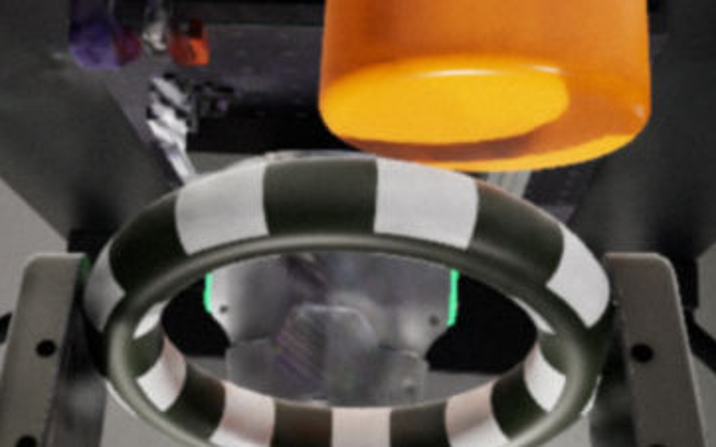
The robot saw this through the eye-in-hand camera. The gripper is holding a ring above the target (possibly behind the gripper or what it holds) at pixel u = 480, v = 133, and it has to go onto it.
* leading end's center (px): [347, 305]
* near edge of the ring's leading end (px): [336, 145]
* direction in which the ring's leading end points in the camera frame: [0.08, -0.75, 0.65]
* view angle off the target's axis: 72°
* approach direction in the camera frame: [0.08, -0.95, 0.31]
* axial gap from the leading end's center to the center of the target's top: 23.1 mm
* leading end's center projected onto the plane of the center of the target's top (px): [357, 117]
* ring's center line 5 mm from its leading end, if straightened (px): [345, 348]
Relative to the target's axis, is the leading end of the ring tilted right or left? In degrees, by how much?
left, 2°
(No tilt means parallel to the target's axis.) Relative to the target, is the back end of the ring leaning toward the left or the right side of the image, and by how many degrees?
Toward the right side, 2 degrees
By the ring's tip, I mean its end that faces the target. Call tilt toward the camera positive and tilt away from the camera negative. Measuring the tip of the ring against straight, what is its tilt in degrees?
-22°
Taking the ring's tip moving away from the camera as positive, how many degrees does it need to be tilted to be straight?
-22°
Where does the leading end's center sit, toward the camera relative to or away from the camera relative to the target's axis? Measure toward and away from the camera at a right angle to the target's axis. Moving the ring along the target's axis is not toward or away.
toward
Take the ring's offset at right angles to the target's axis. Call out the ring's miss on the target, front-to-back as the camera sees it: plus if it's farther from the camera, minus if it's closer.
-4.8 mm
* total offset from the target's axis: 15.9 mm
